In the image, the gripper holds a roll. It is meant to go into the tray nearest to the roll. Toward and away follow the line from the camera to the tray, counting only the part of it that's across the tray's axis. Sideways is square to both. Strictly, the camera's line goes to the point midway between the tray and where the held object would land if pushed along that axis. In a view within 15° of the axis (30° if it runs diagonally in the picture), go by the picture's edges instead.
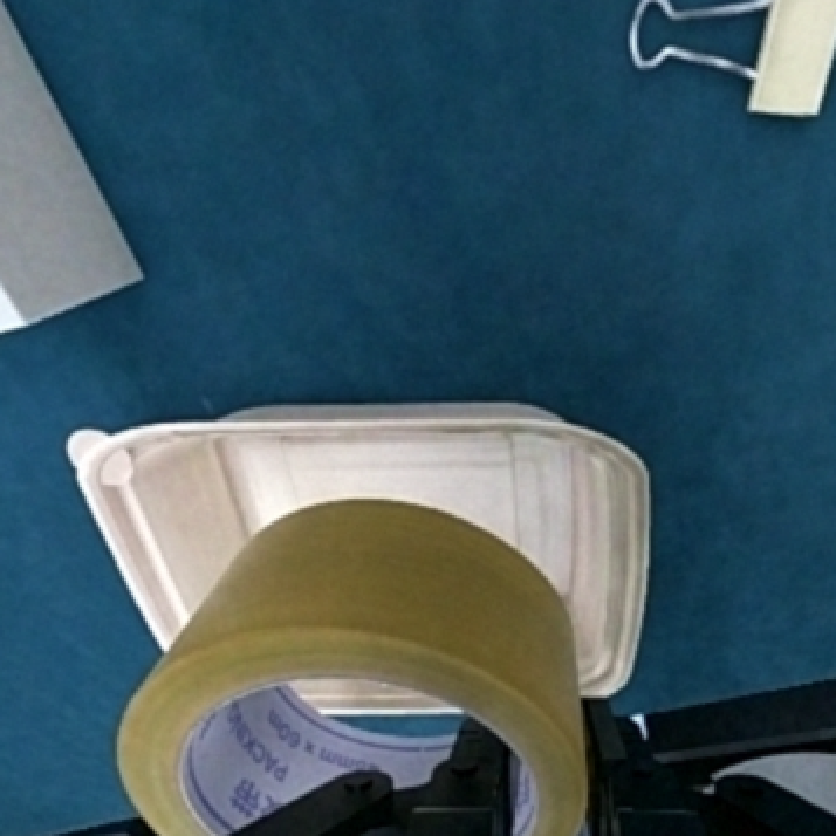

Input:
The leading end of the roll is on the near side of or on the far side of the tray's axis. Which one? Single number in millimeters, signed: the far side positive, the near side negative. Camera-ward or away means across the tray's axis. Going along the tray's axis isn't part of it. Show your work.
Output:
Leading end at (400, 650), tray at (388, 592)
Gap along the axis ≈ 45.1 mm
Pushed straight in, it lands at (424, 560)
Its miss has a component of 40.4 px to the near side
Scale that way ≈ 2.21 px/mm
Offset = 40.4 / 2.21 = 18.3 mm
Answer: -18.3
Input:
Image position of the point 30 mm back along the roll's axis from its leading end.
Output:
(377, 732)
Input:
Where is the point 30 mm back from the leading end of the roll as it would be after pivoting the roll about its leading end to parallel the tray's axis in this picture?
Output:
(377, 734)
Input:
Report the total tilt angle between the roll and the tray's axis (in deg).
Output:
1°
